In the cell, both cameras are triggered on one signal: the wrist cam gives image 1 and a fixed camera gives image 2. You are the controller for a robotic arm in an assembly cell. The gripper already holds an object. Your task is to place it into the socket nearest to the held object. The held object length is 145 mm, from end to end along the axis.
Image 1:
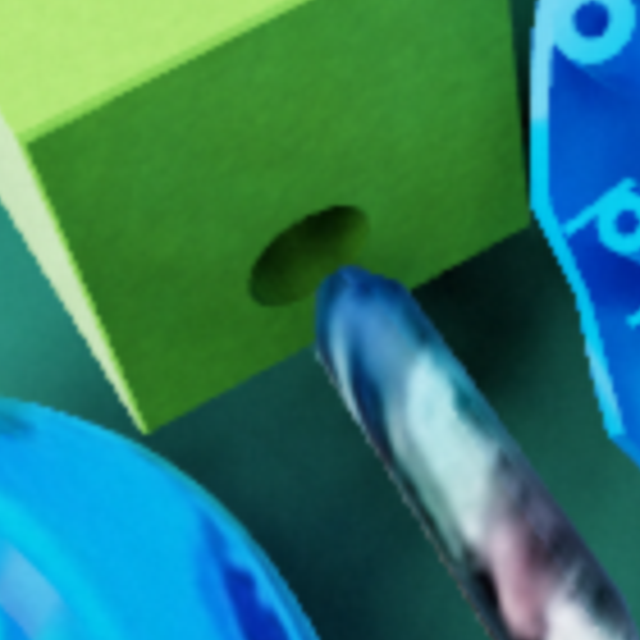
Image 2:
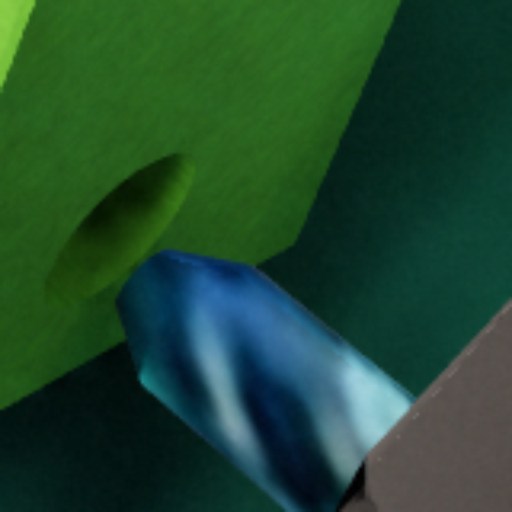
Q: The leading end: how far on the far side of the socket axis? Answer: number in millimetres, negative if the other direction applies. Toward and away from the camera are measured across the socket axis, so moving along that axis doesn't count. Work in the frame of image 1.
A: 3.8

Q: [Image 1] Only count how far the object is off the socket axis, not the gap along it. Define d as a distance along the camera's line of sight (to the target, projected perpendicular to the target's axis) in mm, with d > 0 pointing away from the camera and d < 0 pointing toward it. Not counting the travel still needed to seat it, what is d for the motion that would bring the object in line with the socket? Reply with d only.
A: -3.8

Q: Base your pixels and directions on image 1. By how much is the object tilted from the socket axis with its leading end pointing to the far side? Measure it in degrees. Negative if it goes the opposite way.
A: 6

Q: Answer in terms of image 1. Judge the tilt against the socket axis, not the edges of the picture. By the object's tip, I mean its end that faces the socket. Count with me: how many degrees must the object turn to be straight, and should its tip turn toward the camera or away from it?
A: 6 degrees, toward the camera.
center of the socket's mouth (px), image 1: (309, 256)
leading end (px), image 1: (337, 285)
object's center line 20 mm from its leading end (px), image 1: (421, 411)
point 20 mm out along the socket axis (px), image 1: (401, 390)
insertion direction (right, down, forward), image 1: [-0.52, -0.72, 0.47]
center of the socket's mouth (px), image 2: (119, 231)
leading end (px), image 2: (144, 279)
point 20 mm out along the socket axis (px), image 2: (309, 406)
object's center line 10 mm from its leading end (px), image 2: (237, 358)
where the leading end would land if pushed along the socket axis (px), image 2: (119, 256)
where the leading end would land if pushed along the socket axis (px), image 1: (325, 268)

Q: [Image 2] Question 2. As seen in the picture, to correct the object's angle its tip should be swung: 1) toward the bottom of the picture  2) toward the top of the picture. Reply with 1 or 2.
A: 2

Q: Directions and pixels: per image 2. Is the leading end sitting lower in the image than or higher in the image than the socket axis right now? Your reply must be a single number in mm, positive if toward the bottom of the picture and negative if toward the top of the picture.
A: 1.4

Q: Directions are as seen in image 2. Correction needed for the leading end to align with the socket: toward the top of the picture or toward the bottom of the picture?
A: up
